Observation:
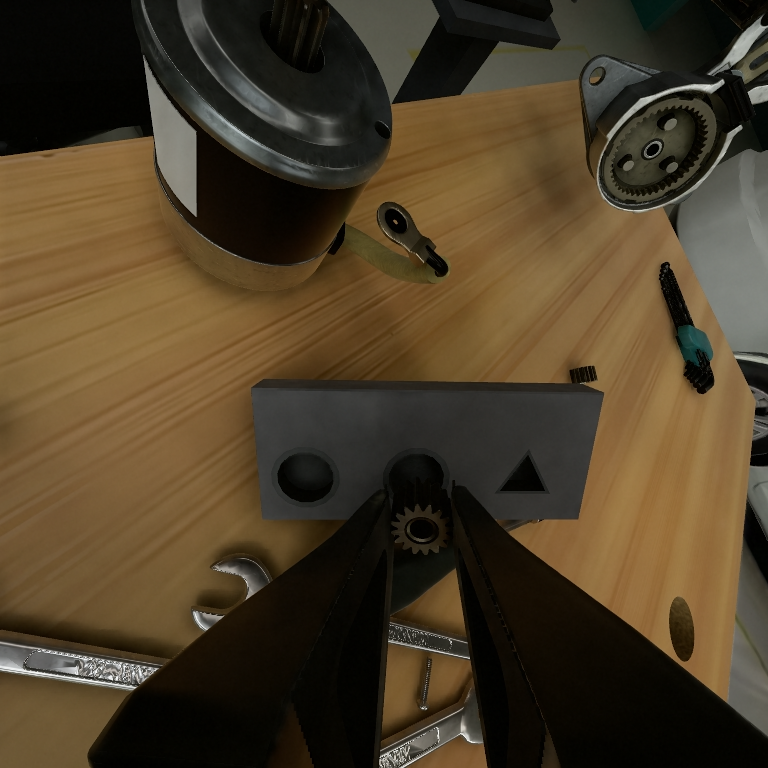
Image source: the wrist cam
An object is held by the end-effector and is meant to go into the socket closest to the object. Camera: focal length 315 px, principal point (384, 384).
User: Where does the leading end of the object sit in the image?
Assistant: (421, 500)
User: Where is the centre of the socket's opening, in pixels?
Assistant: (416, 478)
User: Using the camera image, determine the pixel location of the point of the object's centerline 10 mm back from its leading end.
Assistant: (421, 523)
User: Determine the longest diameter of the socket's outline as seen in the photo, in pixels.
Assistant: 55 px
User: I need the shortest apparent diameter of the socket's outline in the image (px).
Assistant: 49 px
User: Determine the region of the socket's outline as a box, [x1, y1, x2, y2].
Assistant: [388, 453, 443, 502]
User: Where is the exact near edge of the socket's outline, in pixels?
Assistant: (410, 454)
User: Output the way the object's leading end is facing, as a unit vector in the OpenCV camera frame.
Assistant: [0.11, -0.32, 0.94]
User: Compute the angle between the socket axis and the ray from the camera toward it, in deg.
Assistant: 32°
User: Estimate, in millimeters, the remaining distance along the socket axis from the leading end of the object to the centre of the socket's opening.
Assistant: 13.3 mm
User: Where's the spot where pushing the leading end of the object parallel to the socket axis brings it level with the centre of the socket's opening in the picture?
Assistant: (416, 478)
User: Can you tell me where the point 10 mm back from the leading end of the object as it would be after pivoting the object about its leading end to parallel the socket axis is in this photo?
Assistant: (426, 521)
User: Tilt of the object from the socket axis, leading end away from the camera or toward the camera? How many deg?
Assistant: toward, 2°
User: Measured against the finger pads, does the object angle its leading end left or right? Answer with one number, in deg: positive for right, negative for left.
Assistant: 1
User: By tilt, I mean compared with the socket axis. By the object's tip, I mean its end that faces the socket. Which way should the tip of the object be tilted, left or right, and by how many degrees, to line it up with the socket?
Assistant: Left, 8 degrees
